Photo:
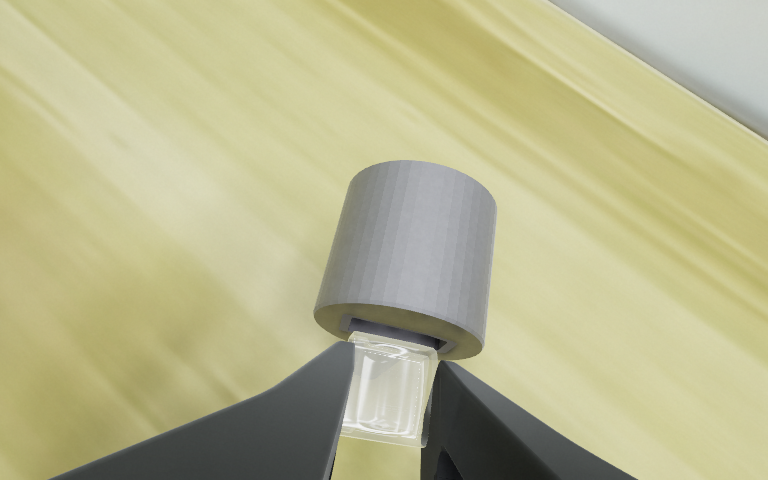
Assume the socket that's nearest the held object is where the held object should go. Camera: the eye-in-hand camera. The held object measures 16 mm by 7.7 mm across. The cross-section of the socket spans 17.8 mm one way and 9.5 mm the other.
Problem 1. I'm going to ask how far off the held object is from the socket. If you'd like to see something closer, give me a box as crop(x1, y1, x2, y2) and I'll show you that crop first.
crop(270, 270, 470, 470)
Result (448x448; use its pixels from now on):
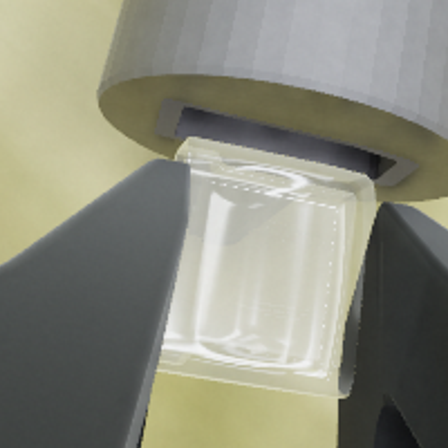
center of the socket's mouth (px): (283, 146)
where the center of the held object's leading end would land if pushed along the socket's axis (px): (279, 140)
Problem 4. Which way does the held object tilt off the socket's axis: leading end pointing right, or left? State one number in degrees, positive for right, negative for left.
-3
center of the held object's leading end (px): (275, 160)
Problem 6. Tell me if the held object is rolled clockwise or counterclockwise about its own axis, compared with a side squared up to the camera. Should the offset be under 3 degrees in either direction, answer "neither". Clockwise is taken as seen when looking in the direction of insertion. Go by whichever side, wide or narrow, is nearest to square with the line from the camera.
clockwise
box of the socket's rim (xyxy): [175, 108, 396, 179]
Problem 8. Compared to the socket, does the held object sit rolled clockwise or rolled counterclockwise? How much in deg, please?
clockwise, 5 degrees
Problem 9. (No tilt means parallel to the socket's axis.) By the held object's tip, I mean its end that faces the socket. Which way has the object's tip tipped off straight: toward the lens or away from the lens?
Toward the lens, by 2°.
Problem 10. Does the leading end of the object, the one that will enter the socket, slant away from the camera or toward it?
toward
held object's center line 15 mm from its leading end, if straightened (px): (238, 357)
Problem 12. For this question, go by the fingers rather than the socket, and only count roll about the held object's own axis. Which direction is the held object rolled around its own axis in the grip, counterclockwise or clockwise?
clockwise
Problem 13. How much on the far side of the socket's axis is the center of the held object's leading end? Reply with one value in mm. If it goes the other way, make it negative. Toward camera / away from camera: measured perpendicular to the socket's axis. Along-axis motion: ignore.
-2
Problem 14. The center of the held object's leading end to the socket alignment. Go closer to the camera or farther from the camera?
farther
